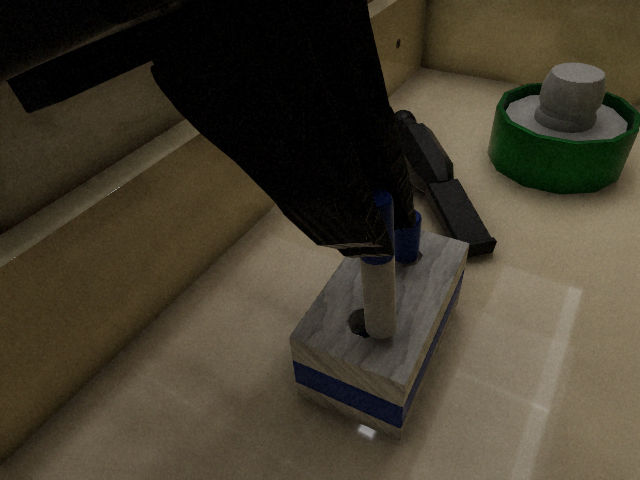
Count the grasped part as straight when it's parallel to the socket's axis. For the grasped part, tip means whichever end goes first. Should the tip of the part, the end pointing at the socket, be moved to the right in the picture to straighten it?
No
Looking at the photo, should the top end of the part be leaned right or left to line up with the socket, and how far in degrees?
Right, 4°
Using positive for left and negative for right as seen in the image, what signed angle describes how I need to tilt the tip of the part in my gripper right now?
4°
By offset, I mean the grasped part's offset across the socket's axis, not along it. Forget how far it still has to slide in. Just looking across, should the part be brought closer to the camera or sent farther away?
farther away
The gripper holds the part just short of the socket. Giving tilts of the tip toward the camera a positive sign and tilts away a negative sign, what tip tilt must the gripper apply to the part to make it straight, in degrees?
-4°
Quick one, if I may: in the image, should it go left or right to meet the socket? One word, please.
left
